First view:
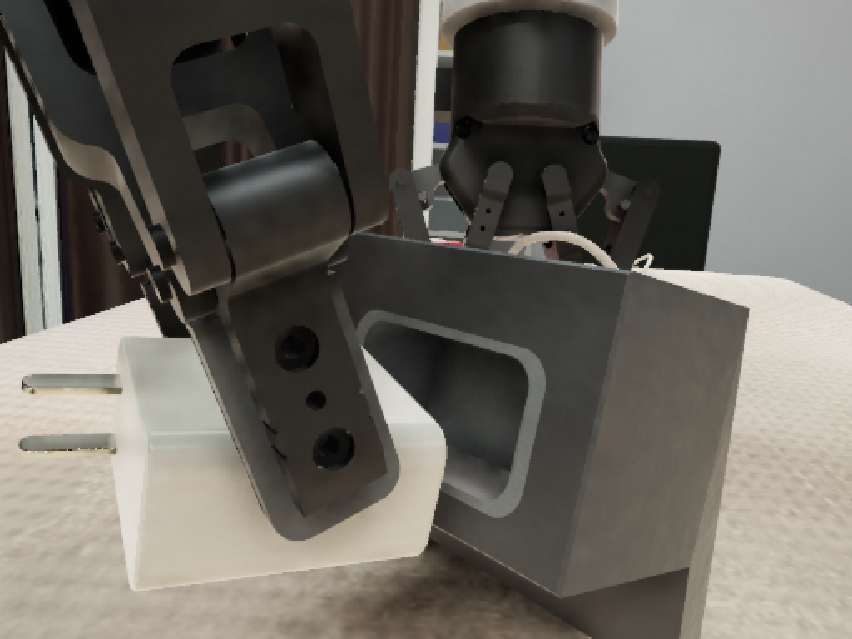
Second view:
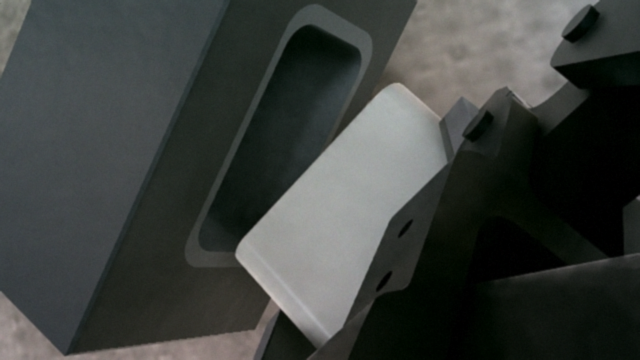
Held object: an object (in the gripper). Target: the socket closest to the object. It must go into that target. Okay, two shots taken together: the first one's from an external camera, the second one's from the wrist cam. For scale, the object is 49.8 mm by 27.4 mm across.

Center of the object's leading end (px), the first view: (384, 439)
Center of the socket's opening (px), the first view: (428, 401)
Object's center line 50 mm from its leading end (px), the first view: (129, 449)
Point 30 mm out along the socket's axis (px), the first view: (312, 395)
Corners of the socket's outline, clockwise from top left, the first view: (369, 316), (534, 362), (502, 510), (345, 432)
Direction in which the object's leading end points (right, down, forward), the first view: [0.88, 0.04, 0.48]
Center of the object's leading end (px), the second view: (328, 177)
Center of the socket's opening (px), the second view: (283, 147)
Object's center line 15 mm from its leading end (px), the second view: (376, 225)
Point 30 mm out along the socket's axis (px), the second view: (395, 215)
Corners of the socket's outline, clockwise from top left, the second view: (299, 16), (368, 53), (271, 252), (189, 251)
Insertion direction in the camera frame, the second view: [-0.74, -0.46, 0.50]
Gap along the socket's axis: 8.0 mm
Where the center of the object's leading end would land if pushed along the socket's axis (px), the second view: (301, 161)
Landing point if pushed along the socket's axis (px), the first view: (412, 439)

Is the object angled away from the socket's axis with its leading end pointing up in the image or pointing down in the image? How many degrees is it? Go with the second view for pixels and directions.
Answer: Up, 13°

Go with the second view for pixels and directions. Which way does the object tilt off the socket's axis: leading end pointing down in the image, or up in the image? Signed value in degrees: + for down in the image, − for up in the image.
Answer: -13

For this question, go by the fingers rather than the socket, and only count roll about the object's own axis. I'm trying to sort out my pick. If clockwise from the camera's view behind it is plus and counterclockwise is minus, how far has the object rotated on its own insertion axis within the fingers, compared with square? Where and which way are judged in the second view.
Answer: 12°

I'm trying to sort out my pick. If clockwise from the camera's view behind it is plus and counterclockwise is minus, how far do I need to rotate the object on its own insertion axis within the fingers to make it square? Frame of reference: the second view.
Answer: -12°

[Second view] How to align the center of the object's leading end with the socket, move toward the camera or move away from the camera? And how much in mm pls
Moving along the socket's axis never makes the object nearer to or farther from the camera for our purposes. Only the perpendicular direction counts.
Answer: Toward, 9.2 mm

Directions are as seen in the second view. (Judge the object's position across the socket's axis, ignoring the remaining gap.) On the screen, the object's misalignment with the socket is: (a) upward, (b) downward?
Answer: (b) downward

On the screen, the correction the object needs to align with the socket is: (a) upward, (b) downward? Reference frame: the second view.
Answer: (a) upward

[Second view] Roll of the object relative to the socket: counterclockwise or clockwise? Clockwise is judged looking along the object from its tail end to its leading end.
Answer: Clockwise

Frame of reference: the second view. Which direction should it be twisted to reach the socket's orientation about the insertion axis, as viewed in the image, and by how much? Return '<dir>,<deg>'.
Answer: counterclockwise,11

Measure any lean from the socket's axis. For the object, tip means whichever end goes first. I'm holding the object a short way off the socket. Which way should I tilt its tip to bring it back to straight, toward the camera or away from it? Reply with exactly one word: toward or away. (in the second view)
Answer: away

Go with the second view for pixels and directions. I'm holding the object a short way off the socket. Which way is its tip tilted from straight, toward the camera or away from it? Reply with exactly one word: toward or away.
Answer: toward
